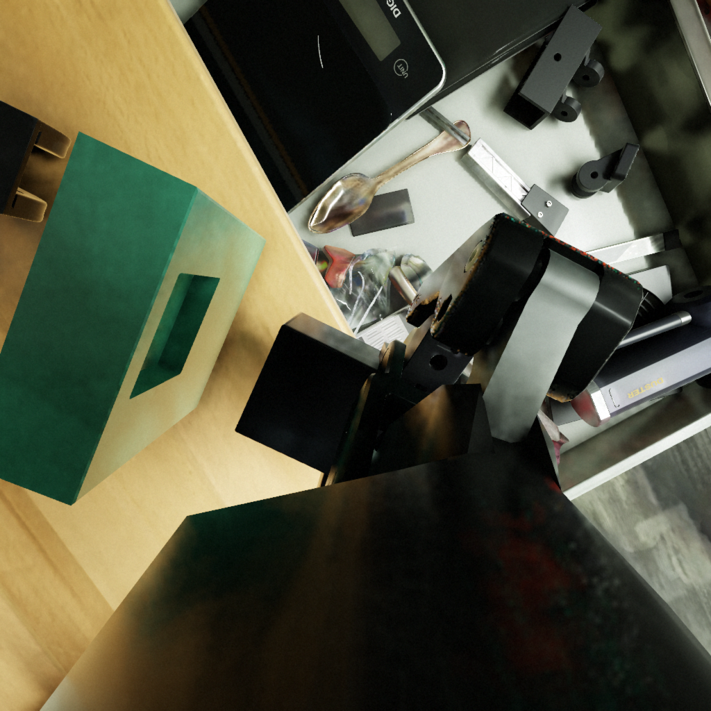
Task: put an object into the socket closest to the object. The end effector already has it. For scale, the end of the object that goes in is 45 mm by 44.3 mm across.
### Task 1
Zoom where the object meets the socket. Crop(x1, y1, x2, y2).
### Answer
crop(50, 180, 390, 520)
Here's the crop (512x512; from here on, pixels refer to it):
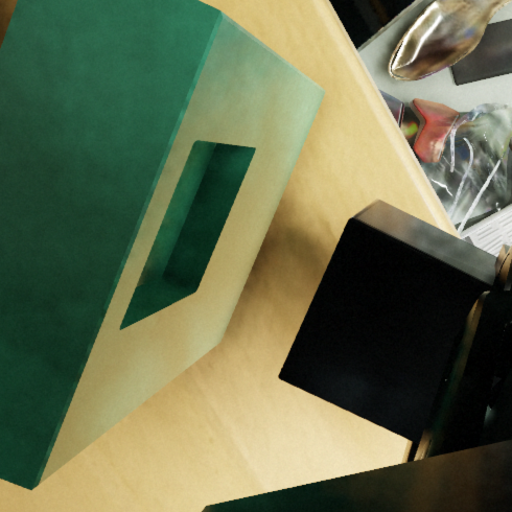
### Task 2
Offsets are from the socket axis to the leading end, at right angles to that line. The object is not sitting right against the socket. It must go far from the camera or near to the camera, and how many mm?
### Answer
Near to the camera, by 9.3 mm.
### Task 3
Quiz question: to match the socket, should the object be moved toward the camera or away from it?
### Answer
Toward it
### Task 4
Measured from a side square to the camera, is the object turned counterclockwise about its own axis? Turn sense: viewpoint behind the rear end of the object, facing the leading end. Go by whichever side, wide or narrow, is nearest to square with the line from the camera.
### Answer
yes
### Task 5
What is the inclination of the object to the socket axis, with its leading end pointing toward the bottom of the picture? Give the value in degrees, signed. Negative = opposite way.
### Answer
-1
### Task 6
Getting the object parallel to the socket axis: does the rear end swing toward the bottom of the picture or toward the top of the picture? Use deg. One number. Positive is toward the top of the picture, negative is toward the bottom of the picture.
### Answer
1
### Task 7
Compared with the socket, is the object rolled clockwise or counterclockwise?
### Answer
counterclockwise
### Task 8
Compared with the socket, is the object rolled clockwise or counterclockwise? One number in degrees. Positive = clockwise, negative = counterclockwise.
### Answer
-4
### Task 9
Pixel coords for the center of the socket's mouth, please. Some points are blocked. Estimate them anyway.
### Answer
[196, 227]
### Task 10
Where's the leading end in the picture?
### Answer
[330, 278]
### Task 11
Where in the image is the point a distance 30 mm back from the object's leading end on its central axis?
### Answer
[430, 324]
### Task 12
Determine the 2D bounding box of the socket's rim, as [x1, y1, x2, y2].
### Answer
[118, 139, 256, 331]
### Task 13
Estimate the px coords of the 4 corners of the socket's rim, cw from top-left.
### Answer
[194, 139], [256, 147], [197, 291], [118, 331]
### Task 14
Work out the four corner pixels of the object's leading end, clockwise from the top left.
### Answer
[349, 215], [374, 196], [315, 324], [275, 379]
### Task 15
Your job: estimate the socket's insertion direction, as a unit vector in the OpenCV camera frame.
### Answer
[-0.91, -0.41, -0.09]
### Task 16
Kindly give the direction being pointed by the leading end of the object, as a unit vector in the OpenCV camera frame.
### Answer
[-0.90, -0.43, -0.09]
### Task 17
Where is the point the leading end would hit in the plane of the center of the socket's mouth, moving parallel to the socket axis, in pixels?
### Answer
[209, 225]
